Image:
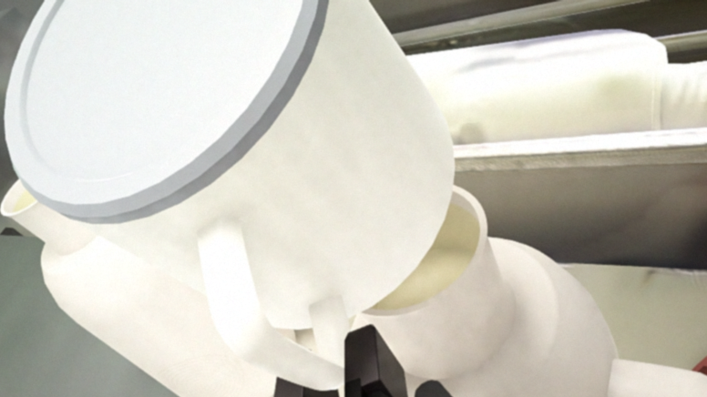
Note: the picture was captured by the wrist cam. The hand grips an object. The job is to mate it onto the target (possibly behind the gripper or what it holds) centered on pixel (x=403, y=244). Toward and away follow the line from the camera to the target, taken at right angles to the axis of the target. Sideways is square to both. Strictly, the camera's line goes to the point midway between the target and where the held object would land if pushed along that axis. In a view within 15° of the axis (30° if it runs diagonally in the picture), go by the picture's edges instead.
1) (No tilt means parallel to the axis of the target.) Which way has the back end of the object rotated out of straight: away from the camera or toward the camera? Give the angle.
Toward the camera, 18°
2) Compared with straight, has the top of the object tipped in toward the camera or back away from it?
It has tipped 18 degrees in toward the camera.
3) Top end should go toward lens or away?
away
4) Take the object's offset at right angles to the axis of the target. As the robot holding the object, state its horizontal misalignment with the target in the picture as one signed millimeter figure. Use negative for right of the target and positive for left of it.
+16 mm
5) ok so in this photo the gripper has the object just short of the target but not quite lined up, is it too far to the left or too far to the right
too far to the left
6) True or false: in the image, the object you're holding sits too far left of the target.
True
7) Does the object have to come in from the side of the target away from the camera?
No
